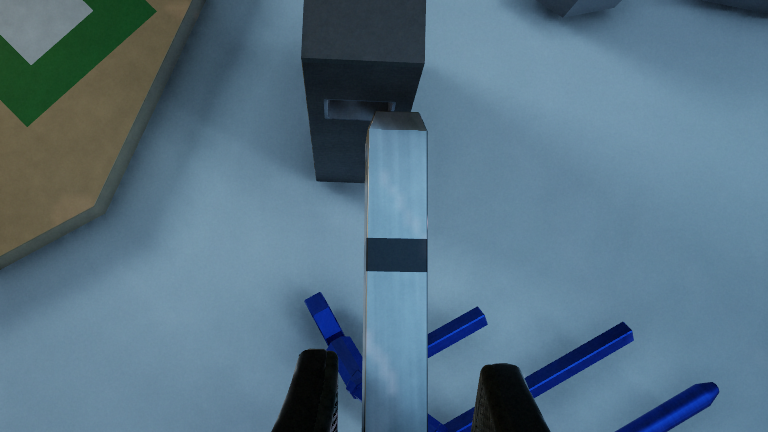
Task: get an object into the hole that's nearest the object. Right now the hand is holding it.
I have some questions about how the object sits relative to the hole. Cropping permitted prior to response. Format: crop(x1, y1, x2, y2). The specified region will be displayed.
crop(200, 0, 510, 310)
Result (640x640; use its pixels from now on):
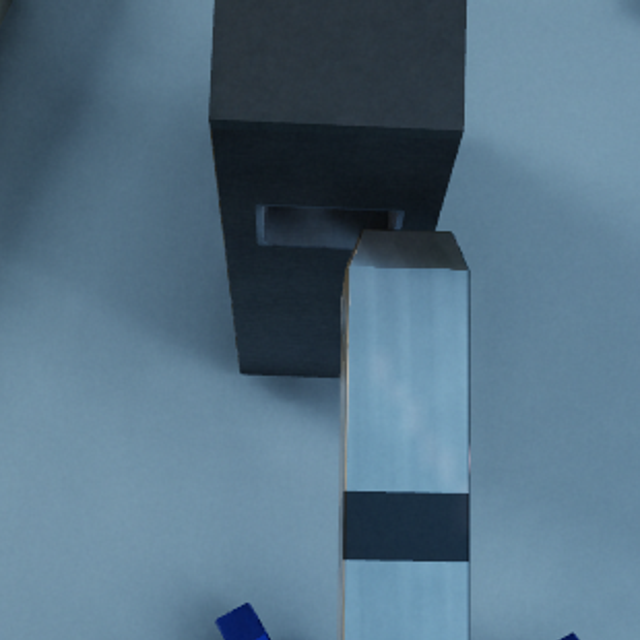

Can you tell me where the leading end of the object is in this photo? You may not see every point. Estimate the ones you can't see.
[404, 242]

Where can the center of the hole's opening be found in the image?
[328, 228]

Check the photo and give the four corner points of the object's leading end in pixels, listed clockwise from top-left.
[356, 226], [459, 228], [449, 258], [351, 255]

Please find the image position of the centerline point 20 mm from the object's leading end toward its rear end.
[402, 457]

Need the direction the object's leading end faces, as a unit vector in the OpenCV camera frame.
[0.01, -0.98, 0.18]

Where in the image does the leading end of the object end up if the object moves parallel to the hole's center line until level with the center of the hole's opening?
[405, 203]

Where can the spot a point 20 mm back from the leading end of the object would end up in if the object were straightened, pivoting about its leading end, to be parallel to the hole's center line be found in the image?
[398, 457]

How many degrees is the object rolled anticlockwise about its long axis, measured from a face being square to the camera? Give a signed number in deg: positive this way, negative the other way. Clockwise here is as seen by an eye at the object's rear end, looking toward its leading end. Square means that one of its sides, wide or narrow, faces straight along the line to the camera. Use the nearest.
-4

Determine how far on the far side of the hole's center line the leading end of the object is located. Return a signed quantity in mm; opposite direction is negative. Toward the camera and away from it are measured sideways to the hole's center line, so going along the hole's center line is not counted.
-8.7

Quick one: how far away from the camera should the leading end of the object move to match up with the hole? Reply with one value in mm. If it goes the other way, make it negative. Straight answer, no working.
8.7

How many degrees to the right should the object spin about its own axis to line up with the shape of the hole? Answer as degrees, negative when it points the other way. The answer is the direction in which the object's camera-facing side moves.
-1

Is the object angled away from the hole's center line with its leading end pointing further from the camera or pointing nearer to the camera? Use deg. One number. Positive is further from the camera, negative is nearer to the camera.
1

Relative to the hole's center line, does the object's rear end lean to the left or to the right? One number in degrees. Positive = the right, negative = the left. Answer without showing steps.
1

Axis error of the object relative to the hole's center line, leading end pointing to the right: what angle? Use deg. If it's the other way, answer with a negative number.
-1
